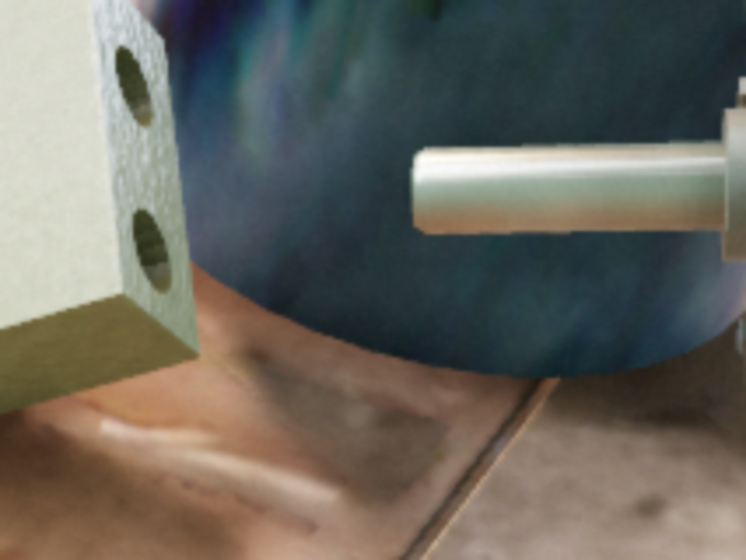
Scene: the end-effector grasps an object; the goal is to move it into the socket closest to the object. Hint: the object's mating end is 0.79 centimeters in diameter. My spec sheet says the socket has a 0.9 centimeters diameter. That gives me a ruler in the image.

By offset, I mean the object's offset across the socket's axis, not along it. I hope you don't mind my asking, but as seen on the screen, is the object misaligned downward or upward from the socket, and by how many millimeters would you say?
Downward, 1.8 mm
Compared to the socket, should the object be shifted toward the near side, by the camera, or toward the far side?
Toward the far side, 3.8 mm.
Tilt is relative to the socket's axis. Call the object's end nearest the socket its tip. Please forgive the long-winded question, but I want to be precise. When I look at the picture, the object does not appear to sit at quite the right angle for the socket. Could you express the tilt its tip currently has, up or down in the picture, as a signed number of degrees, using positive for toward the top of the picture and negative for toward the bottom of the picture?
+16°
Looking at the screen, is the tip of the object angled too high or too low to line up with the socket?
Too high
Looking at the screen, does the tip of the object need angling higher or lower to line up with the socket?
Lower
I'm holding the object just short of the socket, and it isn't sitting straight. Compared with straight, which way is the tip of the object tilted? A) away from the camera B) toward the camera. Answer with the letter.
B
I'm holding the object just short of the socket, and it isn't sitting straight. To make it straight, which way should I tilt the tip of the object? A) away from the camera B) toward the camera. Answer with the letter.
A
